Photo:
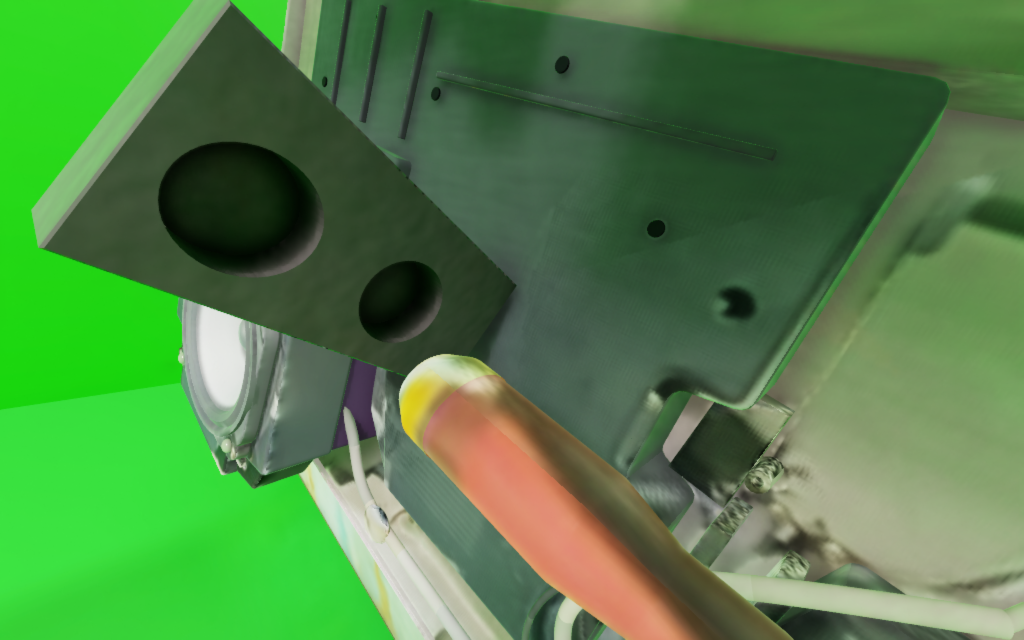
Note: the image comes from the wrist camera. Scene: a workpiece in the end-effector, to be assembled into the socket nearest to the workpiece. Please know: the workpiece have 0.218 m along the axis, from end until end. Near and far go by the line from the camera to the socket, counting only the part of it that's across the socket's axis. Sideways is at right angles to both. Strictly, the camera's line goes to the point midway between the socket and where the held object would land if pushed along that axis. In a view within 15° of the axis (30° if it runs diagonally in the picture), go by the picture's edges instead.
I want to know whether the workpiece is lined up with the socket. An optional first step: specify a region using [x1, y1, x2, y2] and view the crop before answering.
[160, 60, 740, 640]
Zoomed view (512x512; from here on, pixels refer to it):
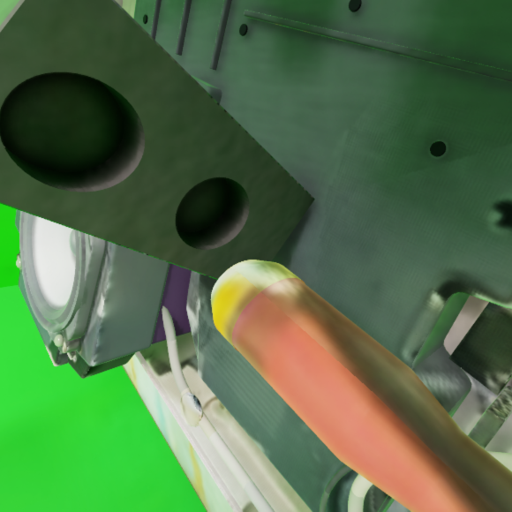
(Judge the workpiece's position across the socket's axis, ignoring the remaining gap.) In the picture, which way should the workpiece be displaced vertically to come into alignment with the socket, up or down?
Up
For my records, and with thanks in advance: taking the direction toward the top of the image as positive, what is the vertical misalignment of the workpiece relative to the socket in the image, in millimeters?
-13.2 mm
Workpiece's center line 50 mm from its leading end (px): [355, 398]
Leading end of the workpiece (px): [239, 285]
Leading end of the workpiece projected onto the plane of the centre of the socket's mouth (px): [190, 240]
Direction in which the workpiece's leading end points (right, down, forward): [-0.70, -0.50, 0.52]
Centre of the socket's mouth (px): [215, 215]
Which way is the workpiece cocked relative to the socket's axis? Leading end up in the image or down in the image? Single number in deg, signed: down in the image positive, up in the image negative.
-1
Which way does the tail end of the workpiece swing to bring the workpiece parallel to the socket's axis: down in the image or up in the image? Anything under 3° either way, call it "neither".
neither
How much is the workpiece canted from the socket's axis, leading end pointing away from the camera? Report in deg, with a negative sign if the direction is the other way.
-2
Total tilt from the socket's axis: 3°
